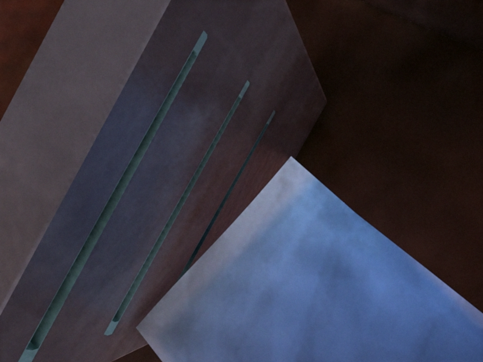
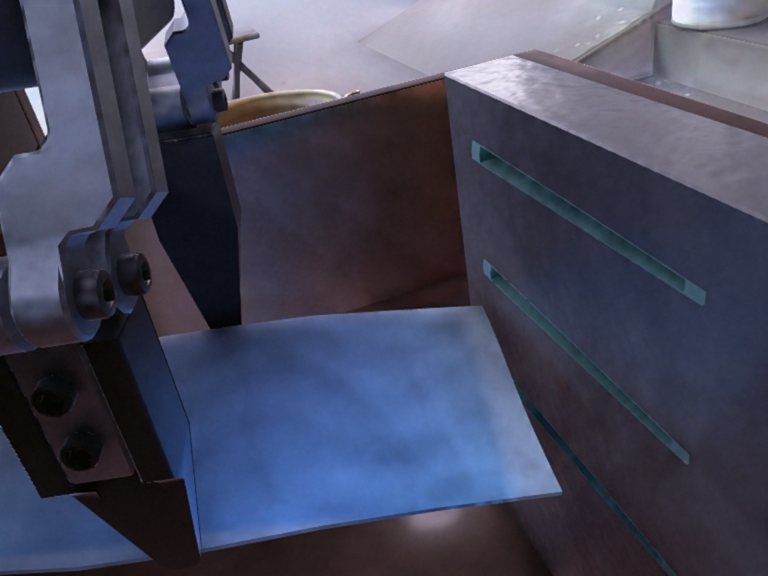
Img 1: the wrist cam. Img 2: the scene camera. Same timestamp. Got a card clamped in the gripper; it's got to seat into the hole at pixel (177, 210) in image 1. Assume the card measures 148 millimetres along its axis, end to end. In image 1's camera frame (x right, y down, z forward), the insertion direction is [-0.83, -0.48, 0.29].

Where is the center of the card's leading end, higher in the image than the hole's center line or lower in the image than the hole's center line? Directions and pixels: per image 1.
lower
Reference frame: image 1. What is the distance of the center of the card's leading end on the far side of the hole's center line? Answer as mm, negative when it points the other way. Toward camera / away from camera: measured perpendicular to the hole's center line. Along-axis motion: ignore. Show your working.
Image 1: leading end at (210, 242), hole at (177, 210)
Image 2: leading end at (517, 381), hole at (562, 341)
Let g be the gap along the axis, d the offset away from image 1's camera, and s the offset downward in image 1
s ≈ 2.8 mm
In image 1 it looks 13.6 mm out along the axis: 0.93 g + 0.37 d = 13.6
In image 2 it looks 5.5 mm across the axis (down is positive): 0.62 d - 0.79 s = 5.5
Solving: g = 9.7 mm, d = 12.4 mm
=> 12.4
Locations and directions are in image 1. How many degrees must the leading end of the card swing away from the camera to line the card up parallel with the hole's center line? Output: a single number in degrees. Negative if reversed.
-2
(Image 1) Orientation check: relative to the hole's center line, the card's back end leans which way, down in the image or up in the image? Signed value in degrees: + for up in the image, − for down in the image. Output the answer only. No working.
-15
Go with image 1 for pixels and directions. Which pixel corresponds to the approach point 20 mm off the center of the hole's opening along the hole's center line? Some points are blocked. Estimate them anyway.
(235, 247)
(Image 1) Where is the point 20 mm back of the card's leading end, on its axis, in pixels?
(254, 293)
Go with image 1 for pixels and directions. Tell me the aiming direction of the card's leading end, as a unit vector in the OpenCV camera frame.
[-0.65, -0.67, 0.35]
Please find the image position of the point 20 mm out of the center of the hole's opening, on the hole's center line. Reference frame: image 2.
(483, 369)
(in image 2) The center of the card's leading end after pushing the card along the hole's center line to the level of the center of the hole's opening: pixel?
(552, 369)
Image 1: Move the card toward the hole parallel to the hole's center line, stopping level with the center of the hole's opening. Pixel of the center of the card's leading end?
(184, 226)
